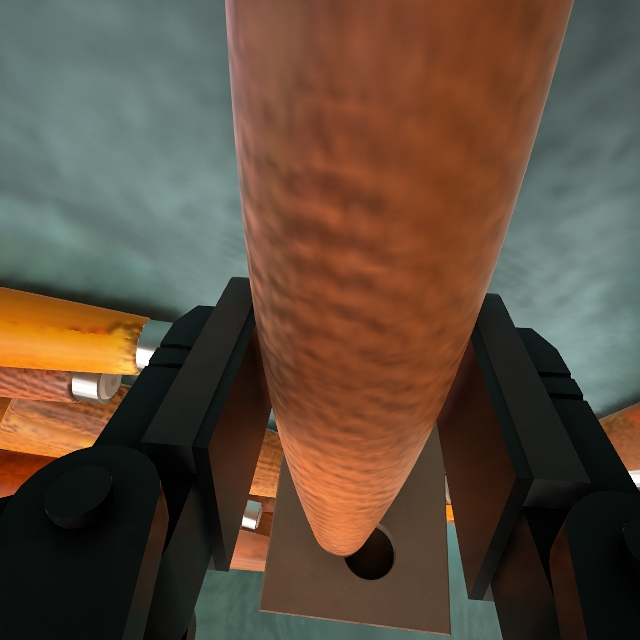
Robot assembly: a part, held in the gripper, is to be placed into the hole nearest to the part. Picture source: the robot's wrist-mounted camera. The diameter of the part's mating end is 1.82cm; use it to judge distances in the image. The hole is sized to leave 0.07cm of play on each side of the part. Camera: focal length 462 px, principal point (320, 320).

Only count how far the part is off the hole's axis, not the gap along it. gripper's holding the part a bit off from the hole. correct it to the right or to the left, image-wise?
to the right
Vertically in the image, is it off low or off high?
High
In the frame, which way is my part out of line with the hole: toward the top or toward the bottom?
top
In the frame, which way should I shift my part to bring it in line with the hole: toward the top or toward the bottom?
bottom
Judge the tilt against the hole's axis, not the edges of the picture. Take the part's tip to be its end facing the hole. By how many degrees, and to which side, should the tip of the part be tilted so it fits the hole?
2.0° to the right
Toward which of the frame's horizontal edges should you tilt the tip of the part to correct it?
Toward the top edge
